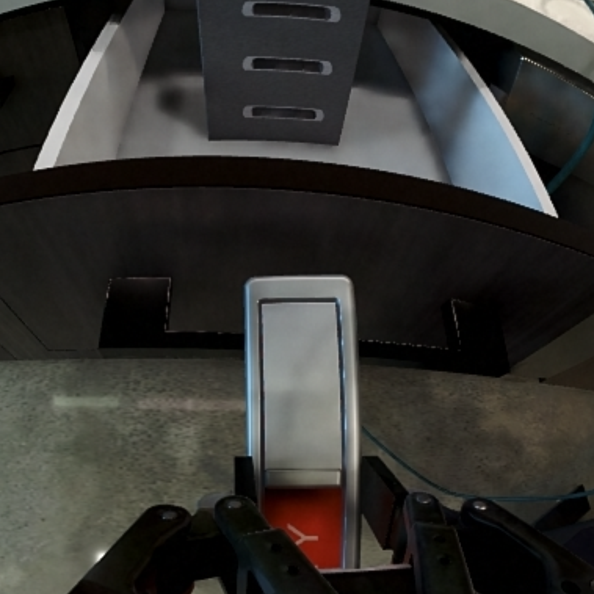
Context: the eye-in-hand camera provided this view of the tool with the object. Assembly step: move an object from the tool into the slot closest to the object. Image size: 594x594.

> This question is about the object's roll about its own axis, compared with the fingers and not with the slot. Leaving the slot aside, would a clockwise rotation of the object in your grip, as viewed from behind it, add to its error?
No
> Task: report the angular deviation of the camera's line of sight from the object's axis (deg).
67 degrees
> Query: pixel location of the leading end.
(298, 275)
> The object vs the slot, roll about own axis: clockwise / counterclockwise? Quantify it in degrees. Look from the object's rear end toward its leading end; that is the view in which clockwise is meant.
counterclockwise, 7 degrees
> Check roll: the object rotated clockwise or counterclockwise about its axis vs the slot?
counterclockwise
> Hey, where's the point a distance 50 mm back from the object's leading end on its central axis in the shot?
(303, 390)
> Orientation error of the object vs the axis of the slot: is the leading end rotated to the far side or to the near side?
near side
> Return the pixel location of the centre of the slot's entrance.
(287, 64)
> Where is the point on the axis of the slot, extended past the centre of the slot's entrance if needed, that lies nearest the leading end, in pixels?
(315, 277)
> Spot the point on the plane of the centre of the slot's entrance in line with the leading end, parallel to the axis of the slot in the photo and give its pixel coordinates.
(276, 63)
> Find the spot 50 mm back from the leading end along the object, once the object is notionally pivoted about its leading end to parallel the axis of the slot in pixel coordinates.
(303, 384)
